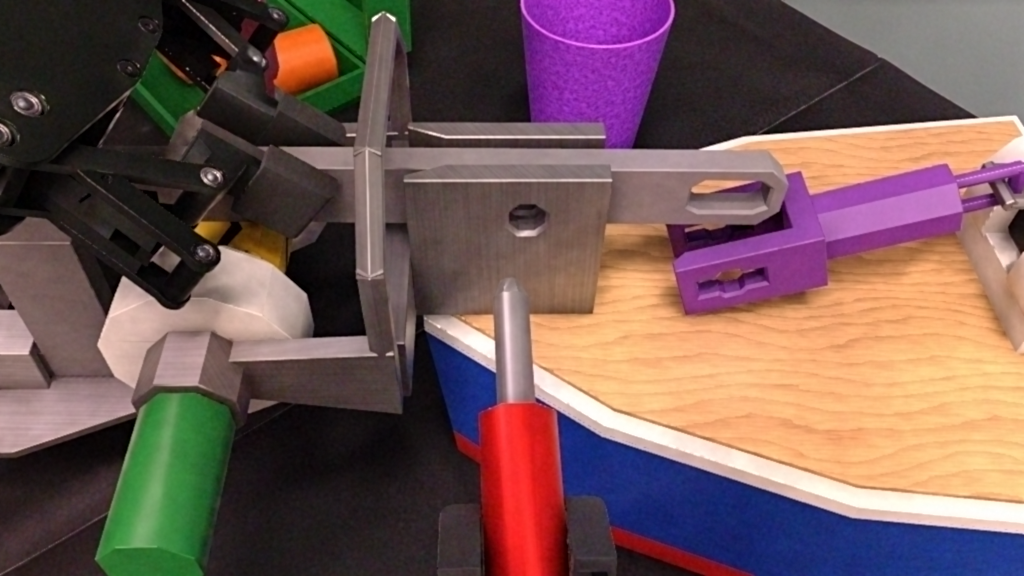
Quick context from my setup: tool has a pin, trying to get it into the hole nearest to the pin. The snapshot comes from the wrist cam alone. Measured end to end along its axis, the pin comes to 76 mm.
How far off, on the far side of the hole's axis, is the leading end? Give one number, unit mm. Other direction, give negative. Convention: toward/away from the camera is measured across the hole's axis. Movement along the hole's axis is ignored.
-3.1
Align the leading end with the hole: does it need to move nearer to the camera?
no
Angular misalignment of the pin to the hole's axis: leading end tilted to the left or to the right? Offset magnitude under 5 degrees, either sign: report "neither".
neither
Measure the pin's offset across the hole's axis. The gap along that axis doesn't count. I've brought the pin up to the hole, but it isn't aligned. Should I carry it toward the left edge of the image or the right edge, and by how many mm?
The right edge, 4.8 mm
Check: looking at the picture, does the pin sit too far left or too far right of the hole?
Too far left
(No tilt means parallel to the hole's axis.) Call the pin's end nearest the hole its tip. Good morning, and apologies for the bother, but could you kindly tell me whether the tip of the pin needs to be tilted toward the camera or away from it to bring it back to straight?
Away
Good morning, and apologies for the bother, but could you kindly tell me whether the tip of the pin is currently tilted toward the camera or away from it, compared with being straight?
Toward
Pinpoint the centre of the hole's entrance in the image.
[527, 220]
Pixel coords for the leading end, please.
[509, 281]
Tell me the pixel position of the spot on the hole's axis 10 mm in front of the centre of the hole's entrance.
[528, 249]
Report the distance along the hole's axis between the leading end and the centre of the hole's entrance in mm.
22.7 mm
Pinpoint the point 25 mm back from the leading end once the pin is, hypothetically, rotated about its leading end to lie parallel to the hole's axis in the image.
[511, 370]
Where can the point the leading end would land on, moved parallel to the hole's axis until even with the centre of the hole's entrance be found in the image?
[507, 212]
